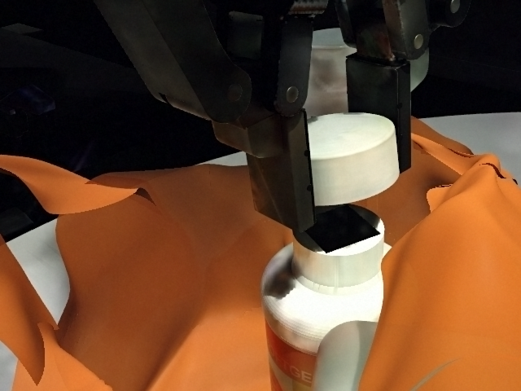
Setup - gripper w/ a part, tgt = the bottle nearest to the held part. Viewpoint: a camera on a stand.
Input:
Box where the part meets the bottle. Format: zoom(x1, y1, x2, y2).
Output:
zoom(230, 80, 450, 300)
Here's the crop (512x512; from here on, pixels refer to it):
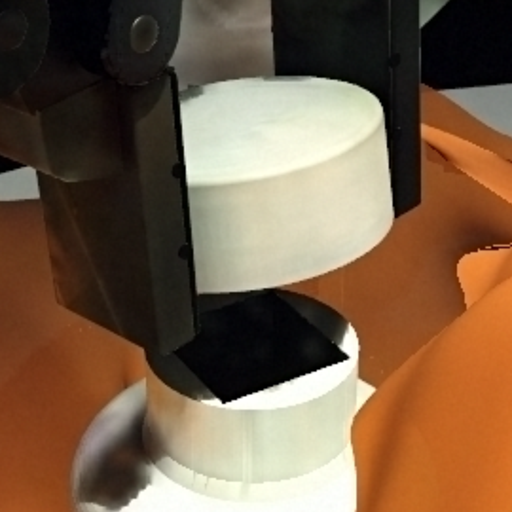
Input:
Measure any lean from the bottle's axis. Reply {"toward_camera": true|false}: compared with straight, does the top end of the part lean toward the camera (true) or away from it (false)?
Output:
{"toward_camera": false}
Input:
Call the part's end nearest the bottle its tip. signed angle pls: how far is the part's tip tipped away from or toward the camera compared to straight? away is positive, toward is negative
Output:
-7°
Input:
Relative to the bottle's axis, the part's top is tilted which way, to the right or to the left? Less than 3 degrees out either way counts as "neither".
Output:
left
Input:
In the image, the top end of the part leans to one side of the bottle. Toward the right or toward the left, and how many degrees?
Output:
Toward the left, 7°
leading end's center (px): [248, 228]
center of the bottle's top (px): [250, 344]
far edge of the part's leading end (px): [250, 175]
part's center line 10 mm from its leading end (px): [238, 160]
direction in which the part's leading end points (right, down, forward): [0.18, 0.90, 0.40]
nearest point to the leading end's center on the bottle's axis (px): [249, 229]
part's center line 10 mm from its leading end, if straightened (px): [248, 164]
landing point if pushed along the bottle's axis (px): [249, 343]
